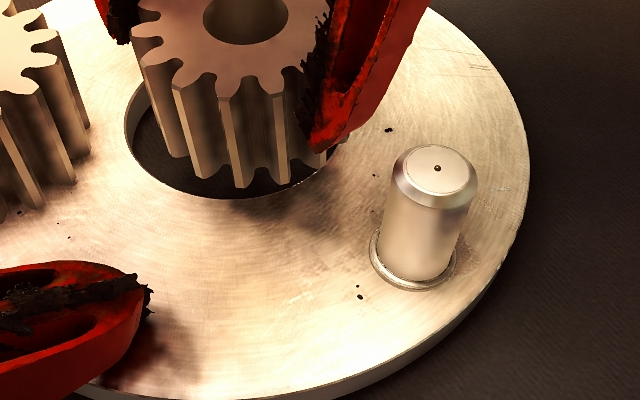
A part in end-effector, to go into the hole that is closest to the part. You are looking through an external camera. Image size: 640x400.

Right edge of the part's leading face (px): x=354, y=102
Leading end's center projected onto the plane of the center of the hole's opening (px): x=258, y=137
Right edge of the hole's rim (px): x=342, y=108
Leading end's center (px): x=257, y=110

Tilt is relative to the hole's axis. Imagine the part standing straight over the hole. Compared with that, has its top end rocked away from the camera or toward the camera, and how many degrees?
Toward the camera, 3 degrees.

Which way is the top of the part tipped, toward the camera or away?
toward
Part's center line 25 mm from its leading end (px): x=245, y=17
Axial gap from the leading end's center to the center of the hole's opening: 8.3 mm

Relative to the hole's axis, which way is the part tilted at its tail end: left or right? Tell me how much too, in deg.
Left, 3 degrees

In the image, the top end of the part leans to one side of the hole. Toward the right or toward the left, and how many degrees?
Toward the left, 3°
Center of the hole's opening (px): x=236, y=114

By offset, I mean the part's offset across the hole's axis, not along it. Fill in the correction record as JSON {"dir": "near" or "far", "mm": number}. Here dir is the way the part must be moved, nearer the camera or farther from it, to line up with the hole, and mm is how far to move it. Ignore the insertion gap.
{"dir": "far", "mm": 8.0}

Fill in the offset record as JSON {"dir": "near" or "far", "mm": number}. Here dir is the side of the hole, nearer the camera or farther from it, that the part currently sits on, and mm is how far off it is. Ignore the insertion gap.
{"dir": "near", "mm": 8.0}
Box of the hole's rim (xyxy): [126, 46, 342, 197]
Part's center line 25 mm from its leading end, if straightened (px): x=253, y=12
